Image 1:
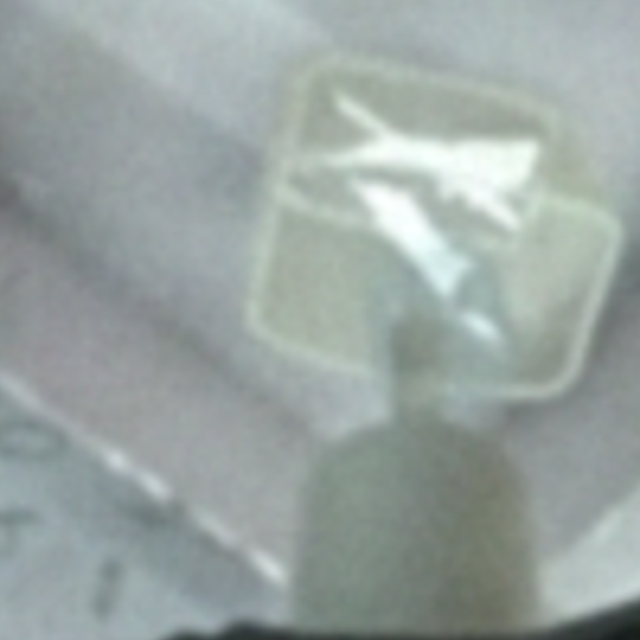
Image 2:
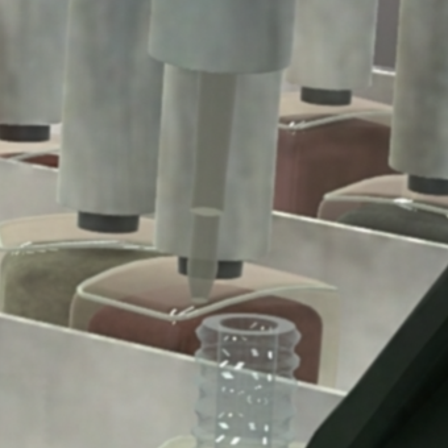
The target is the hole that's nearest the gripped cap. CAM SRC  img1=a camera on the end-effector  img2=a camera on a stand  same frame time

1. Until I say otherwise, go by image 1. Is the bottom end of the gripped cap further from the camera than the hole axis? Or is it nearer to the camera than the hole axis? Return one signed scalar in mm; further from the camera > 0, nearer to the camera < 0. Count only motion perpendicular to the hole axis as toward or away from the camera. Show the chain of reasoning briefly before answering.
Image 1: leading end at [419, 320], hole at [443, 368]
Image 2: leading end at [199, 300], hole at [248, 324]
Let g be the gap along the axis, d the offset away from image 1's camera, and s the offset to the right in image 1
s ≈ -1.5 mm
In image 1 it looks -3.9 mm out along the axis: 0.47 g + 0.88 d + 0.01 s = -3.9
In image 2 it looks 2.3 mm out along the axis: 0.97 g + 0.05 d + 0.22 s = 2.3
Solving: g = 3.0 mm, d = -6.0 mm
Final answer: -6.0

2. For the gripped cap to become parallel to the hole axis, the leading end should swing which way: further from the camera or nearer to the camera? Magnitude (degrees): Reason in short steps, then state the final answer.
If it were straight, the gripped cap would be seen about 26° from end-on
It's seen about 28° from end-on
Its tail end leans 28 - 26 = 2° further from the camera, so its leading end points nearer to the camera
Final answer: 2° further

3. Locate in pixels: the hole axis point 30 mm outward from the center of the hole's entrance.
[470, 583]

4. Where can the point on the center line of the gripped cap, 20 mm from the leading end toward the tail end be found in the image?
[416, 461]

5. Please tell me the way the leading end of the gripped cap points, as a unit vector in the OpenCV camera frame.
[0.06, -0.56, 0.83]

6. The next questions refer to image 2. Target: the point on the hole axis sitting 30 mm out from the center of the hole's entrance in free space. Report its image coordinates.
[262, 53]

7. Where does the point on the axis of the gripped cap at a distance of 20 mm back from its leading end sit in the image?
[214, 121]

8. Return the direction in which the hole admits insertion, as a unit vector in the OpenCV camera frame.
[-0.04, 0.97, 0.23]

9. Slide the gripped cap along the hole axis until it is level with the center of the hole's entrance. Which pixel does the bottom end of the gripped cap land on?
[198, 327]

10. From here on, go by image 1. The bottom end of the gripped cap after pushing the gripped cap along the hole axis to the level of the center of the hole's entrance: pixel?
[417, 303]
